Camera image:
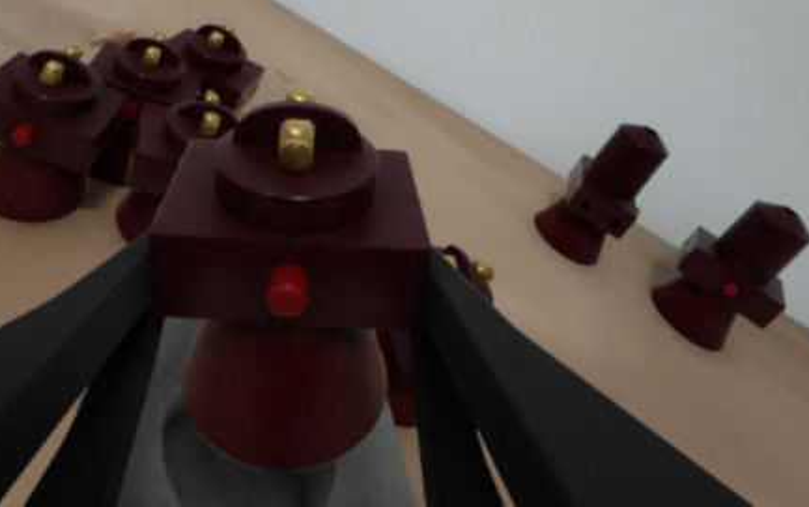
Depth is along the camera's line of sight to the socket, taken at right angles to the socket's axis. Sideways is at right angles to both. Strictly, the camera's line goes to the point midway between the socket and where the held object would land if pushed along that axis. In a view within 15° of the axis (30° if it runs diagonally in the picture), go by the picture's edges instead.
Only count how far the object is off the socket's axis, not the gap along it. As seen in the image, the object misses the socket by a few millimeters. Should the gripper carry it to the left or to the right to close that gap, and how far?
To the right, 1 mm
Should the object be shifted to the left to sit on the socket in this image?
No
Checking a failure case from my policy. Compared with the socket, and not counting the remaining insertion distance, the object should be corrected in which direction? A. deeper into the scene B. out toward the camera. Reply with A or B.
A
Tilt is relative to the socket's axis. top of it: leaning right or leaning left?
left
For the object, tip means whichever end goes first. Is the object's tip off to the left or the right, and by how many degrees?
The right, 20°
